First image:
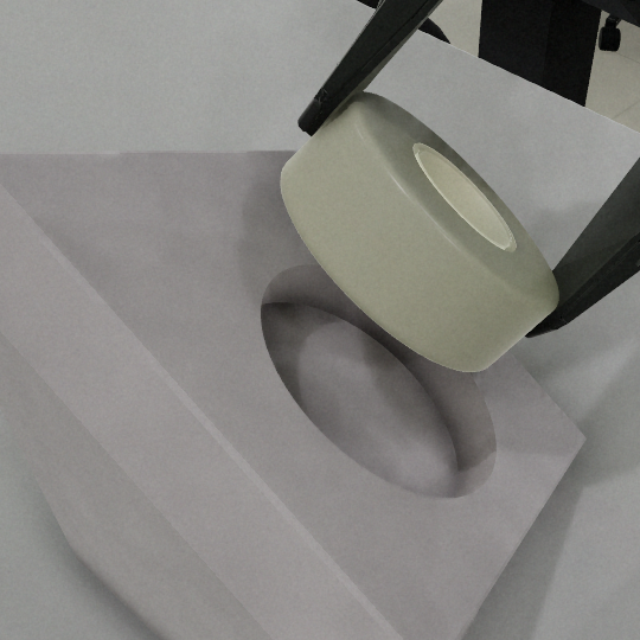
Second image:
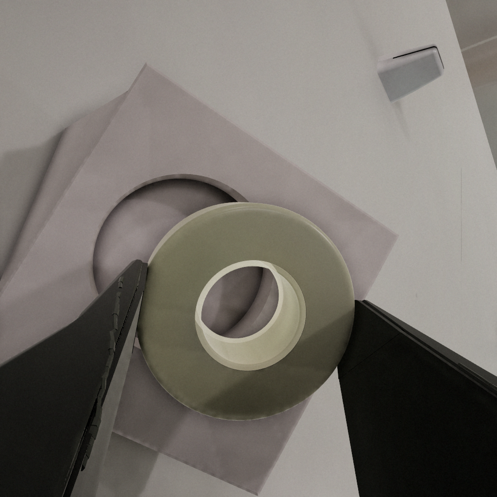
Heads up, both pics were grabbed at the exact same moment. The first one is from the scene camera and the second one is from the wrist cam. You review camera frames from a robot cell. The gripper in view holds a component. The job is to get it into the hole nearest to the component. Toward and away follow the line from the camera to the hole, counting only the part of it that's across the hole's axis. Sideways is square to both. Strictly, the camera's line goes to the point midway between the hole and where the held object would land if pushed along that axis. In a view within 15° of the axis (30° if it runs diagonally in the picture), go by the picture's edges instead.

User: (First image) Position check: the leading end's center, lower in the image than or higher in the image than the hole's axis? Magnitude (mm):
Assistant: higher, 12.9 mm
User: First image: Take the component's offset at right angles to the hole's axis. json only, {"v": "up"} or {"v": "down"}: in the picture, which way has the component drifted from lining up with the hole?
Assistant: {"v": "up"}
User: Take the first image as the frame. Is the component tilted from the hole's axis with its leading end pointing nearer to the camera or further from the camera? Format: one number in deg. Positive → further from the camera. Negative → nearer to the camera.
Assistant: -5
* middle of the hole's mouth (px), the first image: [390, 374]
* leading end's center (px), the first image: [392, 267]
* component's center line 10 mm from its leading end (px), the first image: [433, 228]
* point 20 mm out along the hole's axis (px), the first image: [466, 302]
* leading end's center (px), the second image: [237, 296]
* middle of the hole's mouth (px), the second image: [186, 266]
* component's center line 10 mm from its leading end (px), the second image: [244, 306]
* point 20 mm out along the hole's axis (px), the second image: [195, 273]
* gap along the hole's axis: 14.0 mm
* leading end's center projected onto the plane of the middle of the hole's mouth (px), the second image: [226, 289]
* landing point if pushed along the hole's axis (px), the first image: [340, 318]
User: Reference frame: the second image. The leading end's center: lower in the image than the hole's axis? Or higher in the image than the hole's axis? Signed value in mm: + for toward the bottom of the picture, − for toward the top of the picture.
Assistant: +6.7
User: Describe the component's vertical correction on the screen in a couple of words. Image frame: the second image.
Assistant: Move it up
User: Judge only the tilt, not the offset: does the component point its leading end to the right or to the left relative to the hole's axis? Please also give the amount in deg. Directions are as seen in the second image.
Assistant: right, 3°
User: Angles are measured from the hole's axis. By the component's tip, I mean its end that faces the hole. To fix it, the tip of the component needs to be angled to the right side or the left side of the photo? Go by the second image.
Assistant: It needs to be angled to the left side.
